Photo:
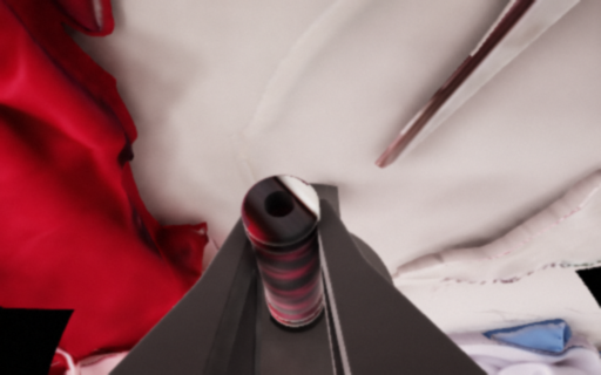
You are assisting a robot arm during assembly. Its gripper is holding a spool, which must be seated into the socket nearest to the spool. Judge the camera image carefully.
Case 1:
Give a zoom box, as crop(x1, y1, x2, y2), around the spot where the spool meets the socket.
crop(160, 75, 460, 375)
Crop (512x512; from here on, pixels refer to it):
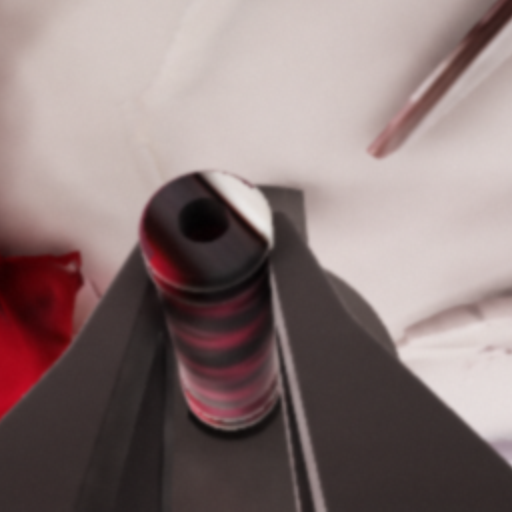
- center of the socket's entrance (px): (233, 389)
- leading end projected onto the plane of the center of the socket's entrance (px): (238, 415)
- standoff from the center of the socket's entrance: 14.9 mm

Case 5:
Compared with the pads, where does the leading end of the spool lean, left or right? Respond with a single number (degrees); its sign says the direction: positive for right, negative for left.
0
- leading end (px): (232, 383)

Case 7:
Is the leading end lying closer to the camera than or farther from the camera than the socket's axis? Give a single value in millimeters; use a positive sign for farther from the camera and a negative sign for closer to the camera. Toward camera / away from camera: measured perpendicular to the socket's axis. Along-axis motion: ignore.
-5.5

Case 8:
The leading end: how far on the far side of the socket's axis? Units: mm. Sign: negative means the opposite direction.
-5.5
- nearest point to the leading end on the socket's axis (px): (226, 356)

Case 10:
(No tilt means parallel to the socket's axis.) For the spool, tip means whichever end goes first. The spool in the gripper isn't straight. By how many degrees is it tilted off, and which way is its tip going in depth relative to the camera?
2°, tip away from the camera

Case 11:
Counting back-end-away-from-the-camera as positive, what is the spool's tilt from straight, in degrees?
-2 degrees
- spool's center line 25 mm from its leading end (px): (221, 321)

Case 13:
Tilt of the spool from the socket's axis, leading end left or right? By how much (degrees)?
0°
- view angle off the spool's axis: 23°
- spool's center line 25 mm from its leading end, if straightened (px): (219, 317)
